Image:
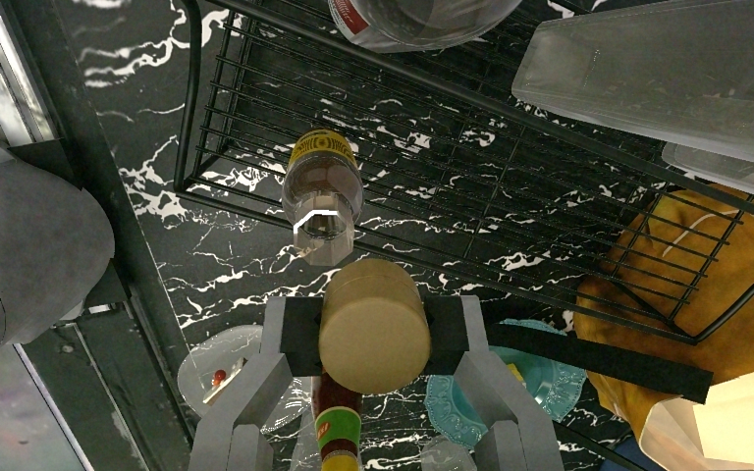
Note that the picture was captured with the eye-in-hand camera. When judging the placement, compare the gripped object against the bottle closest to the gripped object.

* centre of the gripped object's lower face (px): (371, 301)
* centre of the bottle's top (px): (323, 238)
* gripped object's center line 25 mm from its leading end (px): (375, 346)
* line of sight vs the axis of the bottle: 22°
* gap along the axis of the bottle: 36 mm
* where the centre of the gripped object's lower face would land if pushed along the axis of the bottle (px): (361, 253)
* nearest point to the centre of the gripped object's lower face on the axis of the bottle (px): (324, 284)

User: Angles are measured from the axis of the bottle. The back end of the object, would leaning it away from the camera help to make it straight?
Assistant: Yes

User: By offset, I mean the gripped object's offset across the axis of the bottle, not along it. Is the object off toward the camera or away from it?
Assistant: away

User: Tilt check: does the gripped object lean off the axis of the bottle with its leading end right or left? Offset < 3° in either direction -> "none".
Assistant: right

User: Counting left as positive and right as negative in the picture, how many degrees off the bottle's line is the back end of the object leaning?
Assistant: 4°
